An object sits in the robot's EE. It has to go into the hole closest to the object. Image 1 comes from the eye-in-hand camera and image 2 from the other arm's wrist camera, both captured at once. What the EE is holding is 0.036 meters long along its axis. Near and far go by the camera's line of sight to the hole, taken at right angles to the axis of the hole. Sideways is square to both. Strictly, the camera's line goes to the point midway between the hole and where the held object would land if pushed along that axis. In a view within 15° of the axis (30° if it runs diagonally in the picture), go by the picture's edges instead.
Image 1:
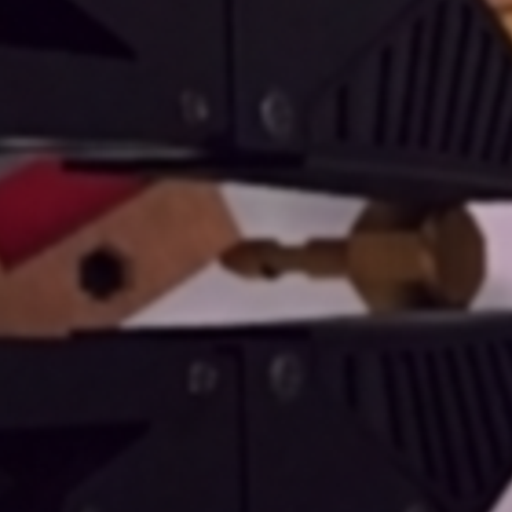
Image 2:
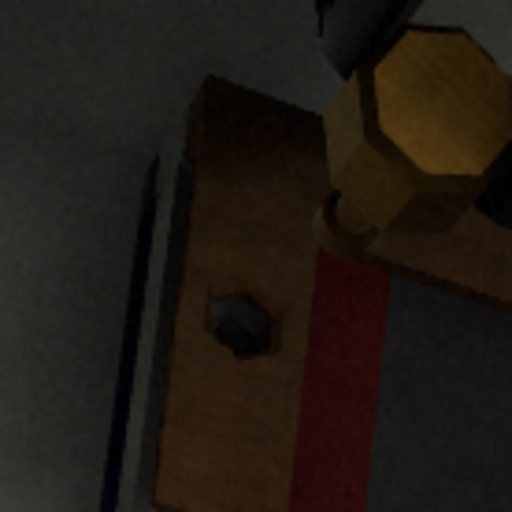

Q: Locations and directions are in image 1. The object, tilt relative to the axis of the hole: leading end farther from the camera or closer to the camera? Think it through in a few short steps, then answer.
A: If it were straight, the object would be seen about 42° from end-on
It's seen about 51° from end-on
Its rear end leans 51 - 42 = 9° farther from the camera, so its leading end points closer to the camera
=> Closer
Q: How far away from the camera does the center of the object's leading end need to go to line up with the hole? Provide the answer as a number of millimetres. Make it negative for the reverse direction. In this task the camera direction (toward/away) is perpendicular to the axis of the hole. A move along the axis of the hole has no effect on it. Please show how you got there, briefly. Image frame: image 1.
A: Image 1: leading end at [223, 260], hole at [106, 275]
Image 2: leading end at [331, 242], hole at [244, 319]
Let g be the gap along the axis, d the offset away from image 1's camera, and s the offset downward in image 1
s ≈ -2.0 mm
In image 1 it looks 13.9 mm out along the axis: 0.63 g + 0.77 d = 13.9
In image 2 it looks 11.8 mm out along the axis: 0.52 g - 0.85 d + 0.02 s = 11.8
Solving: g = 22.4 mm, d = -0.2 mm
=> 0.2
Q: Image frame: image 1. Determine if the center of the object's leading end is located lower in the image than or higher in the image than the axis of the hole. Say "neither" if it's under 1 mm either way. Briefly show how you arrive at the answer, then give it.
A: Leading end at [223, 260], hole at [106, 275]
Gap along the axis ≈ 22.3 mm
Pushed straight in, it lands at [104, 262]
Its miss has a component of 13.7 px up in the image
Scale that way ≈ 6.92 px/mm
Offset = 13.7 / 6.92 = 2.0 mm
=> Higher
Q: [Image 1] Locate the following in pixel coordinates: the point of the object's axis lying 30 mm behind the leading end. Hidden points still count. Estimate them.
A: [417, 257]
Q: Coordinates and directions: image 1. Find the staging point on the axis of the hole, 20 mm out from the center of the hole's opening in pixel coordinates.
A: [213, 274]
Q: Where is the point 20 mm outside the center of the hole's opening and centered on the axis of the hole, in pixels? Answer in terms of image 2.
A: [306, 240]
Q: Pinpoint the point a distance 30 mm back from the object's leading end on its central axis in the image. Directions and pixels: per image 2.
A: [421, 131]
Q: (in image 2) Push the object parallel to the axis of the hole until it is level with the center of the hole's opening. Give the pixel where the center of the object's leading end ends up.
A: [259, 330]
